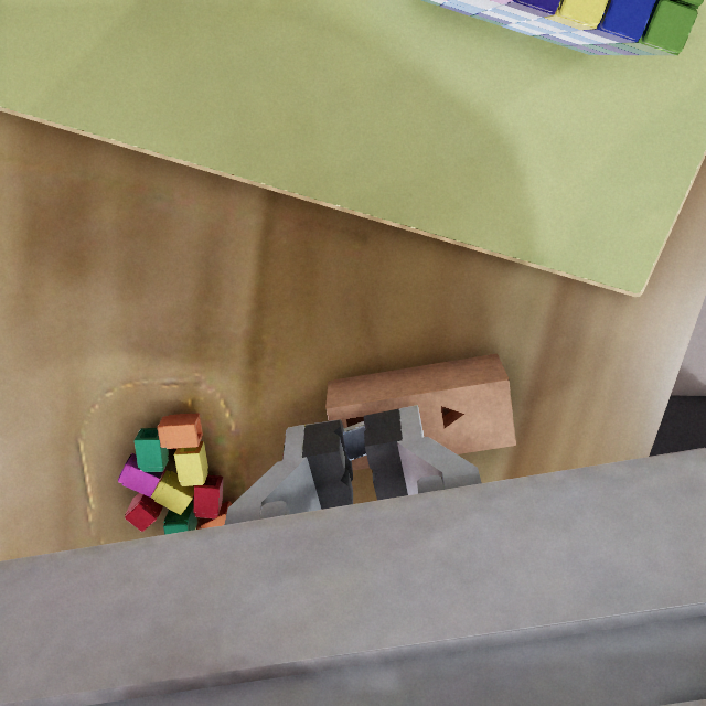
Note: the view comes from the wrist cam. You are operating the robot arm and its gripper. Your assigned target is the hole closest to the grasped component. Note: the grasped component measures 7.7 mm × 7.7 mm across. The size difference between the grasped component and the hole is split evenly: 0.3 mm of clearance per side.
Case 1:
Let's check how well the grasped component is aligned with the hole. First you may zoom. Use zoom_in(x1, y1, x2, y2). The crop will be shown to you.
zoom_in(290, 360, 410, 480)
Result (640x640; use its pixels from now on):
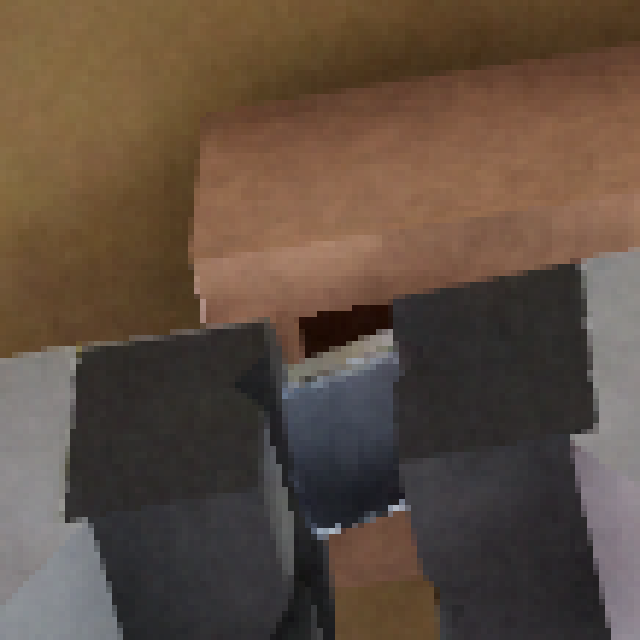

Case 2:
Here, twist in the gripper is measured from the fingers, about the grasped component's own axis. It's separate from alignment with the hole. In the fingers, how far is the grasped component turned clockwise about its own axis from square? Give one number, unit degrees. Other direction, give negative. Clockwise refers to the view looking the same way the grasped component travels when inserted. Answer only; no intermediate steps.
-10.9

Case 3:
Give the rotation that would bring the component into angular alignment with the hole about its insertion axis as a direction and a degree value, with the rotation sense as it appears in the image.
clockwise 11.9 deg

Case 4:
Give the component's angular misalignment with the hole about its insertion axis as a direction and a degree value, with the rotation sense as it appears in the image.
anticlockwise 11.9 deg

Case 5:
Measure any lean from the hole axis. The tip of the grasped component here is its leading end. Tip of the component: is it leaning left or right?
Right.

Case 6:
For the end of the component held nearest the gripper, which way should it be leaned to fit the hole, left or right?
right

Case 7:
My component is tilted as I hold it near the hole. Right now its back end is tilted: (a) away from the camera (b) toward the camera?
b

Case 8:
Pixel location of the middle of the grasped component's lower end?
(373, 413)

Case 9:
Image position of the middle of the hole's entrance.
(375, 376)

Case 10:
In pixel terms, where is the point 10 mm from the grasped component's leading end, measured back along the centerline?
(359, 441)

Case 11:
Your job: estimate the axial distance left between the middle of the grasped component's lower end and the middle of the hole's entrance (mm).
4.0

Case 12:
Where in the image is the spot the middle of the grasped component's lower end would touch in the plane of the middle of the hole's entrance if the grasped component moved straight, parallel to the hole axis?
(373, 376)

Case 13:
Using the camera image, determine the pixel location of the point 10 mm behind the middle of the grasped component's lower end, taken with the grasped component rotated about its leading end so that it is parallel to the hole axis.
(373, 508)
